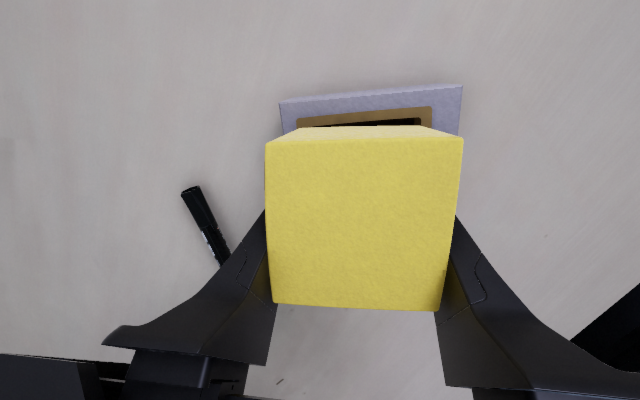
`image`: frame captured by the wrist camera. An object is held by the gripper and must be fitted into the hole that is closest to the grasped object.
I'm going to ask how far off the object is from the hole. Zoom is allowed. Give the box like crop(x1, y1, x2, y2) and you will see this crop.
crop(220, 80, 500, 360)
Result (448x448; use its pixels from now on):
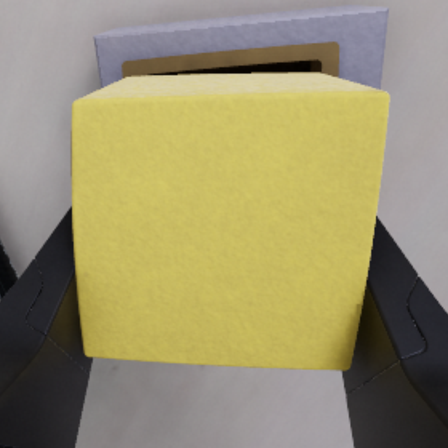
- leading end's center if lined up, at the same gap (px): [230, 170]

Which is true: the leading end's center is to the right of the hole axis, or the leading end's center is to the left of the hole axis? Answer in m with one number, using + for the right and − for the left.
-0.0039
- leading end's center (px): [218, 168]
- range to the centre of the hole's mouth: 16.2 cm

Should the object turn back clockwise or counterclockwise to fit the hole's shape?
counterclockwise

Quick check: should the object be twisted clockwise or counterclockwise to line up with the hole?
counterclockwise
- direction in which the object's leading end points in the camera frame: [0.13, -0.33, 0.94]
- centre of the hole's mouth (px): [228, 153]
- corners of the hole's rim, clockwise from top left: [133, 74], [323, 58], [314, 226], [152, 231]

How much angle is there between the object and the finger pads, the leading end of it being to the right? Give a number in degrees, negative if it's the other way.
0

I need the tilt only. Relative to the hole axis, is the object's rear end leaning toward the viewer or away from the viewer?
toward

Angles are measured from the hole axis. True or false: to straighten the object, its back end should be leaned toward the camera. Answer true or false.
false
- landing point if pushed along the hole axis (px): [217, 152]
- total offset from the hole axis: 0.0041 m
